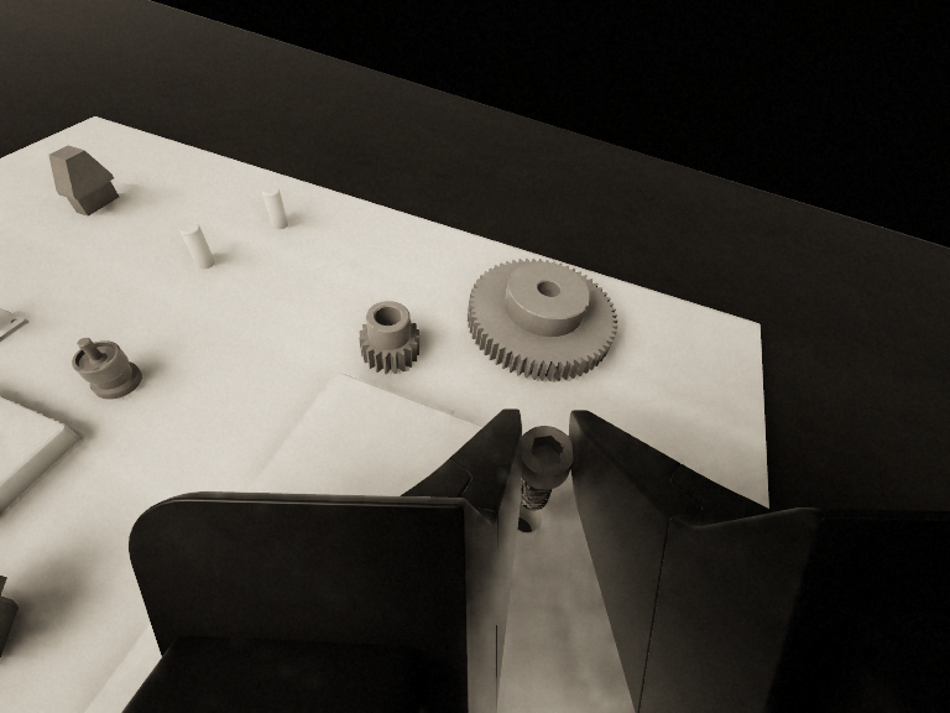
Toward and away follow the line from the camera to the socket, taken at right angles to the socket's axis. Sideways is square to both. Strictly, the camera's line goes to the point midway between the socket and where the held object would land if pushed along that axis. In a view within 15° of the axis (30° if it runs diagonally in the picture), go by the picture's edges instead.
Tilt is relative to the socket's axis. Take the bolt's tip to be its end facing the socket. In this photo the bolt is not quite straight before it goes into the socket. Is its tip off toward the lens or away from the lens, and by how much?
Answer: Away from the lens, 4°
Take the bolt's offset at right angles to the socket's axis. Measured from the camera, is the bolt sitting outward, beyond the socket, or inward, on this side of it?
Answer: Outward
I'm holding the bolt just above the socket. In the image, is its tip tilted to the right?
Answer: Yes
